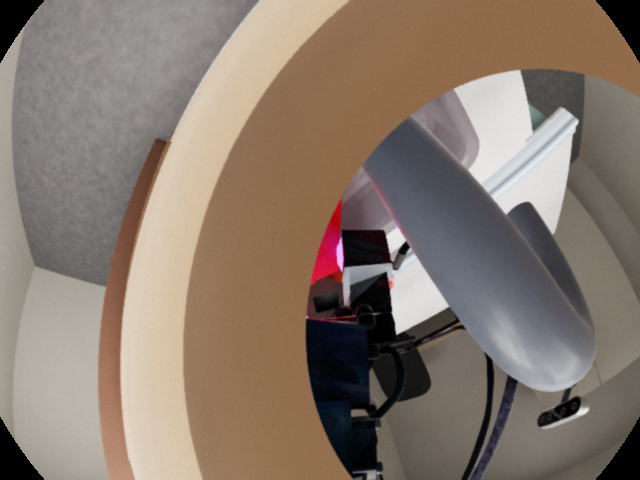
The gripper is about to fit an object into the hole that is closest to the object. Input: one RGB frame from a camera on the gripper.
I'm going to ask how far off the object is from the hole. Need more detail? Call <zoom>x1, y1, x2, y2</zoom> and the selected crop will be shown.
<zoom>280, 240, 380, 340</zoom>
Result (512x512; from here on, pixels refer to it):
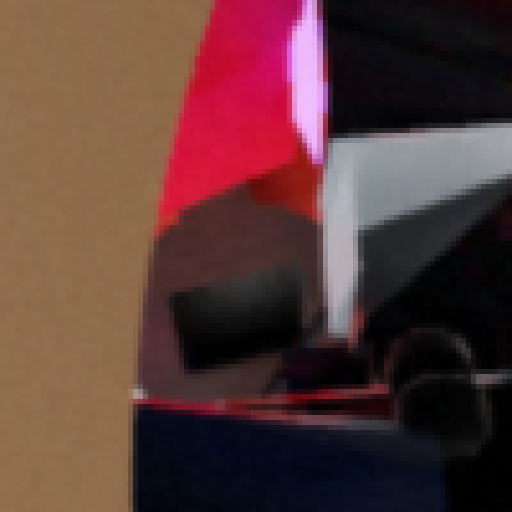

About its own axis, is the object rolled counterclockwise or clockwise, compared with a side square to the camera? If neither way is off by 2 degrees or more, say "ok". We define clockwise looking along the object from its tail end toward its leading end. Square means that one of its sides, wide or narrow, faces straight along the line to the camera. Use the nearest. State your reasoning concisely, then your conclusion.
Across its leading end, its midline runs from (123, 187) to (276, 122)
Square to the camera, that would run from (117, 160) to (284, 148)
So it's rolled about 21° counterclockwise
Final answer: counterclockwise

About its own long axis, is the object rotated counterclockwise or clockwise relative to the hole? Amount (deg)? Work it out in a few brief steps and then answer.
Across its leading end, its midline runs from (123, 187) to (276, 122)
Matched to the hole, that would run from (118, 172) to (282, 136)
So it's rolled about 12° counterclockwise
Final answer: counterclockwise, 12 degrees

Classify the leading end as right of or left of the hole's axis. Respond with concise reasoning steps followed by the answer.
Leading end at (201, 154), hole at (245, 317)
Gap along the axis ≈ 67.2 mm
Pushed straight in, it lands at (220, 317)
Its miss has a component of 25.0 px left
Scale that way ≈ 5.16 px/mm
Offset = 25.0 / 5.16 = 4.8 mm
Final answer: left

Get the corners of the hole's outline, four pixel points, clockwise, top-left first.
(166, 294), (302, 261), (326, 339), (186, 374)

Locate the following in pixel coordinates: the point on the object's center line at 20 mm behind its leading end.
(196, 84)
